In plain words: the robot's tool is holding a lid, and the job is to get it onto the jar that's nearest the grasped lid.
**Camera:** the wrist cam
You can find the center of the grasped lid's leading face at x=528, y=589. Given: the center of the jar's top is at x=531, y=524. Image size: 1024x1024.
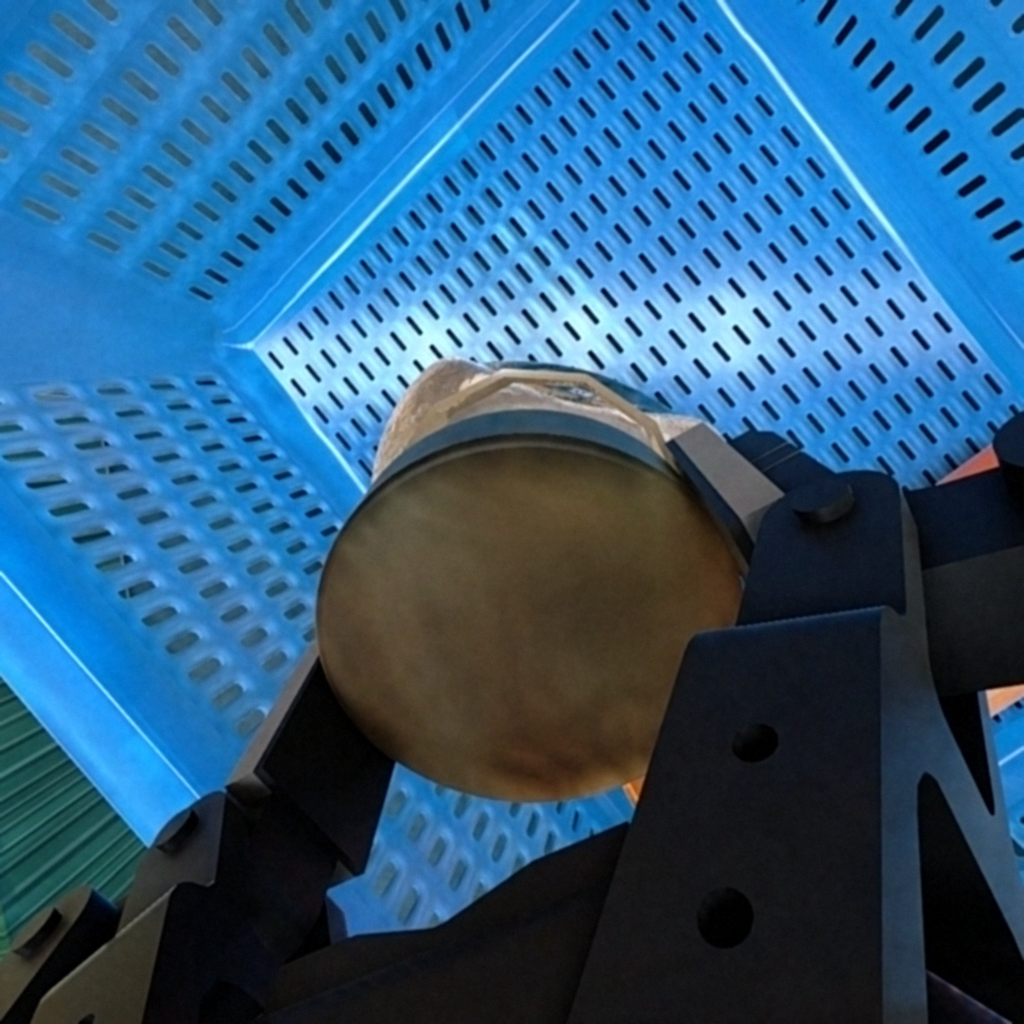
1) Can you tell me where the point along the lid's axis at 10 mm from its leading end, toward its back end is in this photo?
x=528, y=619
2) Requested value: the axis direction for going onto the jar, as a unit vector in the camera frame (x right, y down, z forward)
[0.13, -0.12, 0.98]
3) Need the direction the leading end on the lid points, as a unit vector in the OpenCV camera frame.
[0.03, -0.38, 0.93]
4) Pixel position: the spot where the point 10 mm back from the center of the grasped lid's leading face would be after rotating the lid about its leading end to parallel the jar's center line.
x=522, y=604
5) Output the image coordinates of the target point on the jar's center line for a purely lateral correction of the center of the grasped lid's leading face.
x=526, y=532
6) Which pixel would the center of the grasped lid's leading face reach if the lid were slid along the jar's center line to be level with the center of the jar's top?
x=533, y=578
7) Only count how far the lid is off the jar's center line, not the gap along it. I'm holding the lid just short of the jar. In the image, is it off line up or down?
down
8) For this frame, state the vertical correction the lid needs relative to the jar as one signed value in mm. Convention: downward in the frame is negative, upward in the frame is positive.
+10.3 mm
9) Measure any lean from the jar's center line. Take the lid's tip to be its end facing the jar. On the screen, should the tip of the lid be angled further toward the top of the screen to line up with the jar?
No
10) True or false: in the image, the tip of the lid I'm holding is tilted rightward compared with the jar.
False
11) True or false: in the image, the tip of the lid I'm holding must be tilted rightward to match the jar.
True
